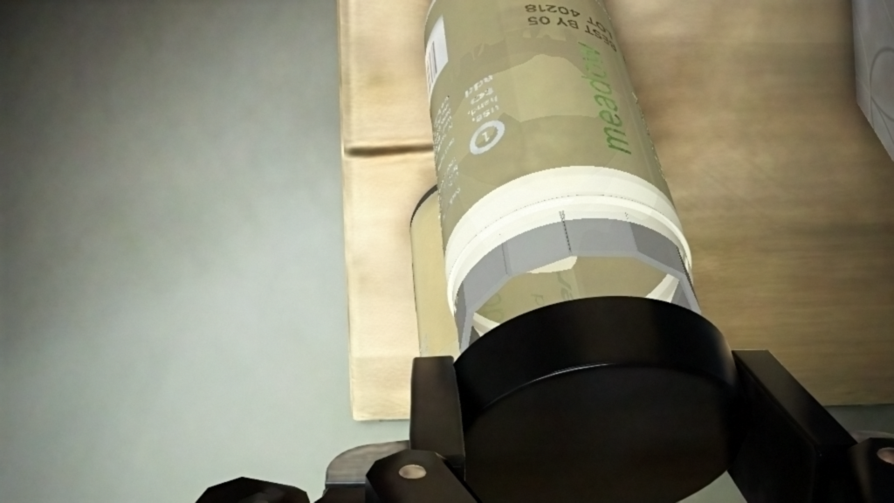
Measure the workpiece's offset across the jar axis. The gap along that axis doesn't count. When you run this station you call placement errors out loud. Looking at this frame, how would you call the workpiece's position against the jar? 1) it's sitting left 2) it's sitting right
1

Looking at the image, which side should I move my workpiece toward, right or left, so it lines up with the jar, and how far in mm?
Right, 1.0 mm

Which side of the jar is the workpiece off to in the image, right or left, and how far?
Left, 1.0 mm

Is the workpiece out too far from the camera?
No
